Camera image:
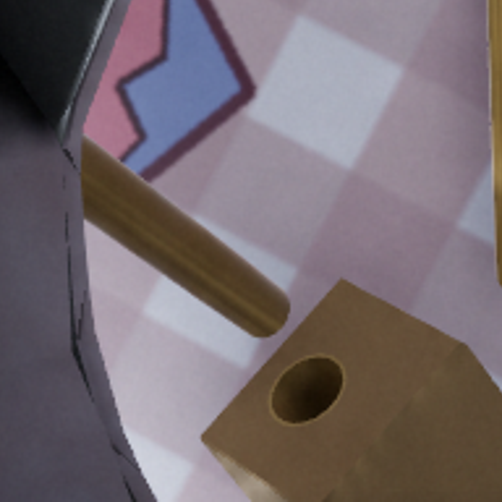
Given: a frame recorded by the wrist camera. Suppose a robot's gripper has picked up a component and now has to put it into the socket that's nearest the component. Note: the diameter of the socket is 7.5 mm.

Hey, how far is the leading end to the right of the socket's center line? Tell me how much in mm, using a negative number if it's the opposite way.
1.6
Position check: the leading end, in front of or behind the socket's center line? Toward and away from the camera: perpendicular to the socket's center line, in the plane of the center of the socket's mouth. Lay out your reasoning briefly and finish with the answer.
Leading end at [270, 315], socket at [306, 389]
Gap along the axis ≈ 15.1 mm
Pushed straight in, it lands at [353, 420]
Its miss has a component of 52.8 px toward the viewer
Scale that way ≈ 7.53 px/mm
Offset = 52.8 / 7.53 = 7.0 mm
Answer: in front
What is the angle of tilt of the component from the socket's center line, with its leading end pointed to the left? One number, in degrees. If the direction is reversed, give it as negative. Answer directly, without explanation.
-9
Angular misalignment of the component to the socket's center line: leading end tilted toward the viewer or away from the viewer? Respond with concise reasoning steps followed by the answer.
If it were straight, the component would be seen about 51° from end-on
It's seen about 36° from end-on
Its back end leans 51 - 36 = 15° toward the viewer, so its leading end points away from the viewer
Answer: away
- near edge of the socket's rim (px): [324, 412]
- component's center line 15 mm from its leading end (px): [183, 250]
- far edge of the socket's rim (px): [290, 368]
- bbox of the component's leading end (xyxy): [245, 288, 295, 342]
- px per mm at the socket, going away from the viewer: 7.3
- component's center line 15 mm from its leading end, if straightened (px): [183, 204]
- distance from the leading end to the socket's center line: 7.2 mm
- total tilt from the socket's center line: 18°
